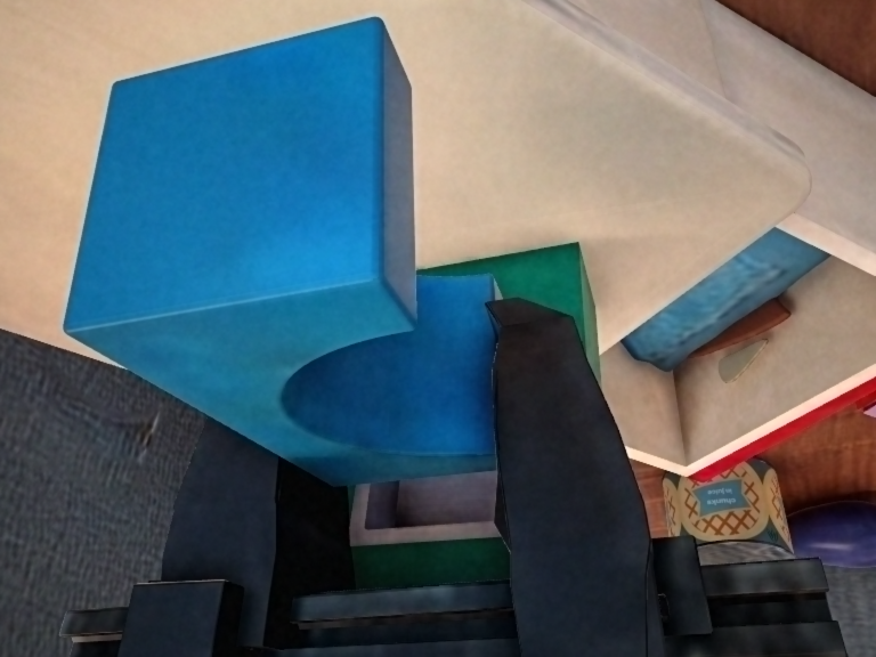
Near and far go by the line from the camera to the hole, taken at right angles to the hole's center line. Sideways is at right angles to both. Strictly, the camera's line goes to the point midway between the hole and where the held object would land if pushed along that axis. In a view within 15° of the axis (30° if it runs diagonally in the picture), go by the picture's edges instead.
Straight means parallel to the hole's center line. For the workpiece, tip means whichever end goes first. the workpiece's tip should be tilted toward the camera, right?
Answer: yes

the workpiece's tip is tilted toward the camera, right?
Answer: no

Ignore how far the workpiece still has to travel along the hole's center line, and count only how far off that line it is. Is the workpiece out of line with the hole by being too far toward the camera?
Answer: Yes

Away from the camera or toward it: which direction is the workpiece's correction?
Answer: Away from the camera.

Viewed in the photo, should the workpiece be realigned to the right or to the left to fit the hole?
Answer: Left

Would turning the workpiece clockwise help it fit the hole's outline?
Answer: Yes.
